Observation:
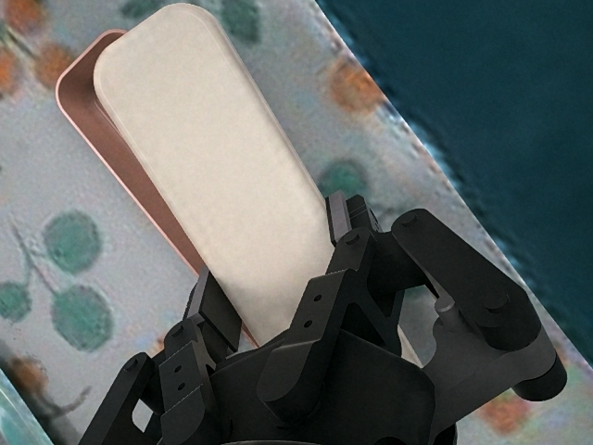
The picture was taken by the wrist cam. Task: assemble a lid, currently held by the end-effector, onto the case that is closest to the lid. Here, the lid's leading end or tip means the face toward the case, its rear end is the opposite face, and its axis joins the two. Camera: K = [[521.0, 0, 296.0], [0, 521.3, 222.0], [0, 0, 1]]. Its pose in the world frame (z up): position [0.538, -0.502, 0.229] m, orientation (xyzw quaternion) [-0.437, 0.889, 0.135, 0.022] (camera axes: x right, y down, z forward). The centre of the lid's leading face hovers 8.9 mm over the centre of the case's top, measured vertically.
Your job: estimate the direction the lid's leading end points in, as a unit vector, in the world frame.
[0.06, 0.04, -1.00]
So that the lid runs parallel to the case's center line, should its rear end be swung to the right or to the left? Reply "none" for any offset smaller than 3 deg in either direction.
Left
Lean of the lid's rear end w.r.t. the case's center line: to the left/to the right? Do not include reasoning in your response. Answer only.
Right
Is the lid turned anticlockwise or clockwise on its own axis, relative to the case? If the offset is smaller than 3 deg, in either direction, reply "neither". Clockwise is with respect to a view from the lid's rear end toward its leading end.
Clockwise
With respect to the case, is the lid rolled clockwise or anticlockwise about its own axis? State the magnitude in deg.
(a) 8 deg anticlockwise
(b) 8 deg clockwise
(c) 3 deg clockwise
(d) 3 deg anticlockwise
b
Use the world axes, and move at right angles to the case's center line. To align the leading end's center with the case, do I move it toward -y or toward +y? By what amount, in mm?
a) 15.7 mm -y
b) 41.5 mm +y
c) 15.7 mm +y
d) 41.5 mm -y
c
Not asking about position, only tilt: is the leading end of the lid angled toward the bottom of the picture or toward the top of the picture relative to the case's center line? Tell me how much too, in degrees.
1 deg up
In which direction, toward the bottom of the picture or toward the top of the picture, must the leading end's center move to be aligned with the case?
Up
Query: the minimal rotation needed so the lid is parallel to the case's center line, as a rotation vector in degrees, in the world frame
[-2, 3, 0]
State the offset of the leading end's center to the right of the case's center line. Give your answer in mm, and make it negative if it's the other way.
22.8
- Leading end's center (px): (283, 259)
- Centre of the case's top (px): (232, 243)
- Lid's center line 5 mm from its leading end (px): (281, 263)
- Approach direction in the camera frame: [0.16, -0.22, 0.96]
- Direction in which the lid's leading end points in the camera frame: [0.09, -0.24, 0.97]
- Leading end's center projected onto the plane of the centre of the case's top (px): (287, 253)
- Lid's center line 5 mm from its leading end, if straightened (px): (280, 263)
